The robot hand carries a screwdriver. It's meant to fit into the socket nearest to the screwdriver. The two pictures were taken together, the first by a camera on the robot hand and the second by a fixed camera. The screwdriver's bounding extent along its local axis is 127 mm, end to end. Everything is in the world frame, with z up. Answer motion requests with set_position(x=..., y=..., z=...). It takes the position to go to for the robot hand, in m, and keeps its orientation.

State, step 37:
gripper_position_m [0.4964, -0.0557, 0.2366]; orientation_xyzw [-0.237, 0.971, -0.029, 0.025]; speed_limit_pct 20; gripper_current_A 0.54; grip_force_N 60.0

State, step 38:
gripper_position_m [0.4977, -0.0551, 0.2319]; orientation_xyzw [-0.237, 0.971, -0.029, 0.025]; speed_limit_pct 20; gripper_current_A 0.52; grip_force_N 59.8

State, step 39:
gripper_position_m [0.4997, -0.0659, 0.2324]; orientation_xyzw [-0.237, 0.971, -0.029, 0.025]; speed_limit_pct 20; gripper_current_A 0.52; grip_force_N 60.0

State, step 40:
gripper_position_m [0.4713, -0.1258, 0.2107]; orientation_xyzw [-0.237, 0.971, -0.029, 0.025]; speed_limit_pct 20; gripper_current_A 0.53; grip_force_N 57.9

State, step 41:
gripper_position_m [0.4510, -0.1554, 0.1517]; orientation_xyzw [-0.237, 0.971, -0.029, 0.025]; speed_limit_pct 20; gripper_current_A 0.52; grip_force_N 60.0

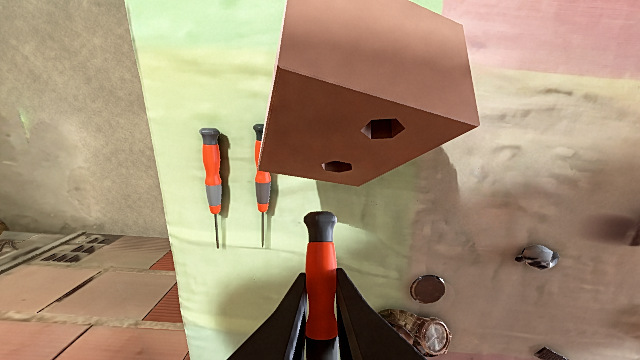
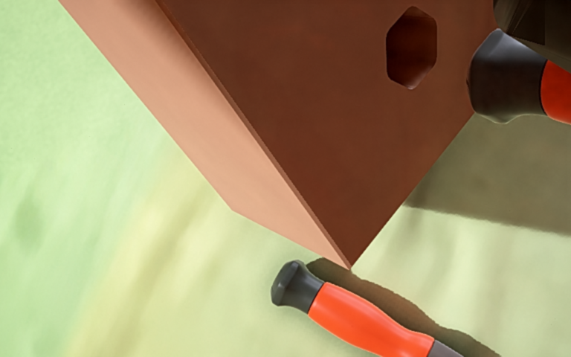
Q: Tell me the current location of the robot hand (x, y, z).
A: [0.4510, -0.1554, 0.1517]
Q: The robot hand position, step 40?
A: [0.4713, -0.1258, 0.2107]
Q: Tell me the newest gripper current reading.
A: 0.52 A
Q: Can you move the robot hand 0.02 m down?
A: set_position(x=0.4510, y=-0.1554, z=0.1317)
